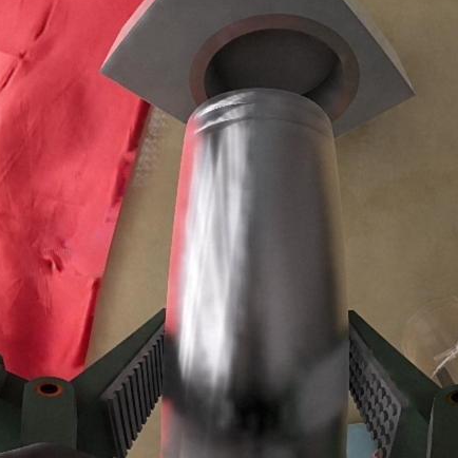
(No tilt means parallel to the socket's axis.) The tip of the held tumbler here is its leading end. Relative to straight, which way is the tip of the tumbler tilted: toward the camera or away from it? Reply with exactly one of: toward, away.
toward
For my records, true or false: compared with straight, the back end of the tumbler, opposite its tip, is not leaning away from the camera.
False
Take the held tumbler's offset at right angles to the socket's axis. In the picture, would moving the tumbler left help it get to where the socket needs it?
No
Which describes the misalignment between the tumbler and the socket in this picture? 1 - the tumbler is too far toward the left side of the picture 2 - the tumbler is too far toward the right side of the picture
1
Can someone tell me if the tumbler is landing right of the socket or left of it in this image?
It's landing left of it.
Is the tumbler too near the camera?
No
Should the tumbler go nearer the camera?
Yes
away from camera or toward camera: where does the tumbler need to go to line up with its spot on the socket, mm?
toward camera, 6 mm
